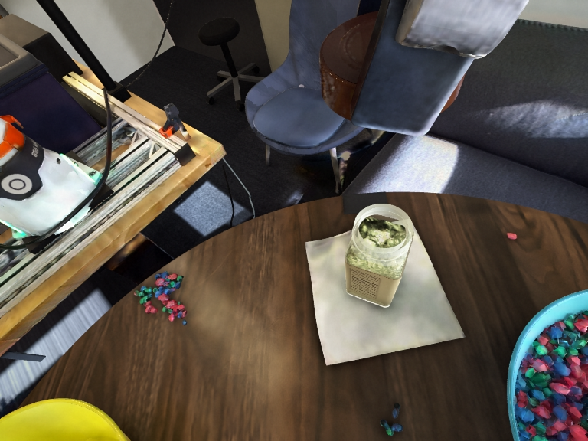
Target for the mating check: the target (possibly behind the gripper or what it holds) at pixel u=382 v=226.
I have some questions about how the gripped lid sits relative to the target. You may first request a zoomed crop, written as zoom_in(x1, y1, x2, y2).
zoom_in(240, 10, 560, 330)
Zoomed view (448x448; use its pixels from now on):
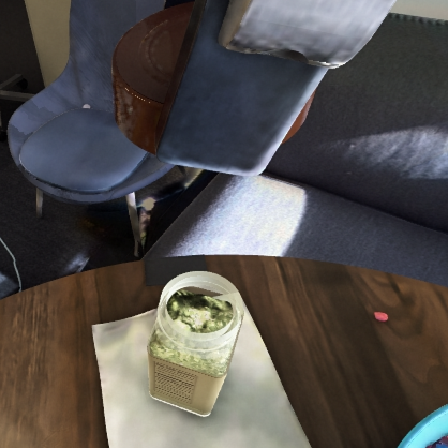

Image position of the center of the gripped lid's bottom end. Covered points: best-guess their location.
[206, 100]

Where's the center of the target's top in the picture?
[200, 303]

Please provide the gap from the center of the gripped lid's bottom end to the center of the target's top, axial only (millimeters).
107.9

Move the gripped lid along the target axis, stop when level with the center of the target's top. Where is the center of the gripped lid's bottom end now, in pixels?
[181, 315]

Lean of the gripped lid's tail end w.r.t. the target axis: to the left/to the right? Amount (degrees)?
2 degrees right

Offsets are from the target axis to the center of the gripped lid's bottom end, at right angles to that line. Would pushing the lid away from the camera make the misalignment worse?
No

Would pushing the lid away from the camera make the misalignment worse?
No

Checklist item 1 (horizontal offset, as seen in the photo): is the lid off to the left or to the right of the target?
Left
